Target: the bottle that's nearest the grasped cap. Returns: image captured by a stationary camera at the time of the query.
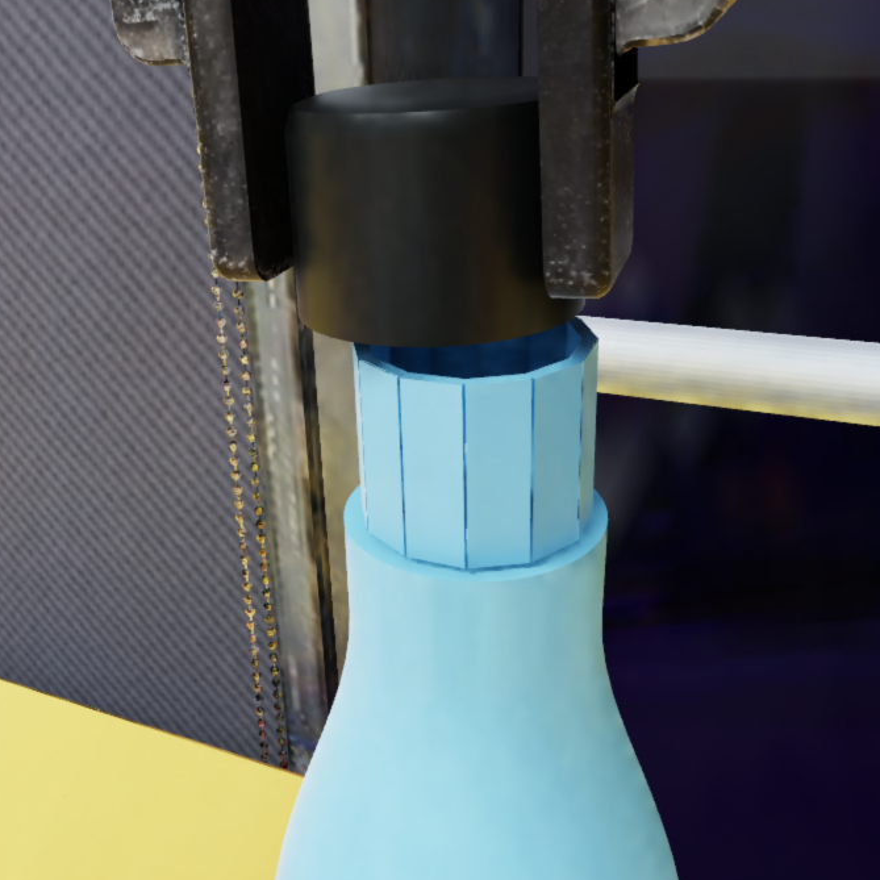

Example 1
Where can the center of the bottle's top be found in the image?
x=472, y=337
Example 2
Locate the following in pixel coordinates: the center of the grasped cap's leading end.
x=439, y=305
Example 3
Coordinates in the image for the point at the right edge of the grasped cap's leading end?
x=584, y=299
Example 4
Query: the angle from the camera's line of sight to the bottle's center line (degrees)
70
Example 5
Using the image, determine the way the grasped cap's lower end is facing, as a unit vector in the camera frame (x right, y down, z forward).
[0.07, 0.94, 0.33]
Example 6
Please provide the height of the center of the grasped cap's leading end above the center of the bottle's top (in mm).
3.6
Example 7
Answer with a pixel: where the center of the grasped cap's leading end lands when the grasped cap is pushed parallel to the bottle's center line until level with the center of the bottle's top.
x=440, y=330
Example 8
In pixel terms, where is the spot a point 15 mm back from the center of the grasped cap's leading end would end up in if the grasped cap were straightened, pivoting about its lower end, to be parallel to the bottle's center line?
x=436, y=193
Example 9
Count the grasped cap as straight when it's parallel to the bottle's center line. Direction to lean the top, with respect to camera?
Toward the camera.
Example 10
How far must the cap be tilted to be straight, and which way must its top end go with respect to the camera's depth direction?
3 degrees, top end toward the camera
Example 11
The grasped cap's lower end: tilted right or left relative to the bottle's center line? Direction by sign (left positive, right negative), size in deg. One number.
-1
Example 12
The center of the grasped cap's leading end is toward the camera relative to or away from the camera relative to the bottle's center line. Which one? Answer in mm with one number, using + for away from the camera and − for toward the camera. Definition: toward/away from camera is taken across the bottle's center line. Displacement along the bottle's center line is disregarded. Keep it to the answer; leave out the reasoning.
2.8
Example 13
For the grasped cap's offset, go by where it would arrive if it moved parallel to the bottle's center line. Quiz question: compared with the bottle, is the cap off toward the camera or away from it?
Away from it
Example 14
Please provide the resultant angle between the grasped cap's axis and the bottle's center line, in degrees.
3
